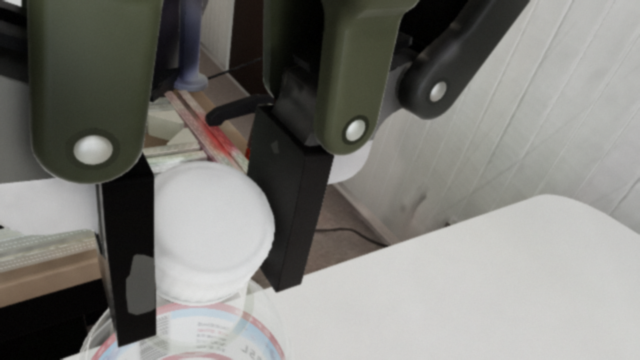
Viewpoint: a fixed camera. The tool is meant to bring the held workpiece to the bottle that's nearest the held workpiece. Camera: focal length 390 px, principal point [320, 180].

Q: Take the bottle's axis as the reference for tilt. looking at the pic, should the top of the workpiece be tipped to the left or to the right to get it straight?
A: left

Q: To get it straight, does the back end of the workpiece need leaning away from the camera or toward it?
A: Away from the camera
